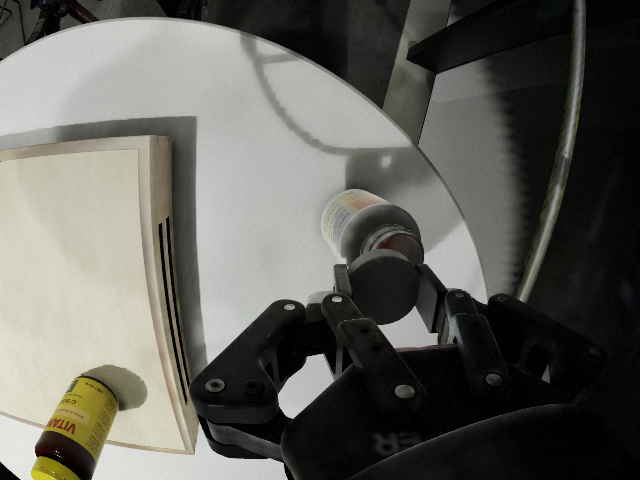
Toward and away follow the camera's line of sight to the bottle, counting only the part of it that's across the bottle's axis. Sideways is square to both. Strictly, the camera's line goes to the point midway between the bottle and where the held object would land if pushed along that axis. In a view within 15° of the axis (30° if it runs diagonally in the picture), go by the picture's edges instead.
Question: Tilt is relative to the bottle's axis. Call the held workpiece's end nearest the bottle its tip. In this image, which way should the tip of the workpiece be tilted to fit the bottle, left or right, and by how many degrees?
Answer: Left, 7 degrees
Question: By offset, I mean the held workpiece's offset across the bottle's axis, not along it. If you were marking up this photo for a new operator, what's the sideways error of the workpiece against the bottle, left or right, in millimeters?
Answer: Left, 16 mm
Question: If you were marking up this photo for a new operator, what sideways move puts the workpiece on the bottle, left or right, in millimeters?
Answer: Right, 16 mm
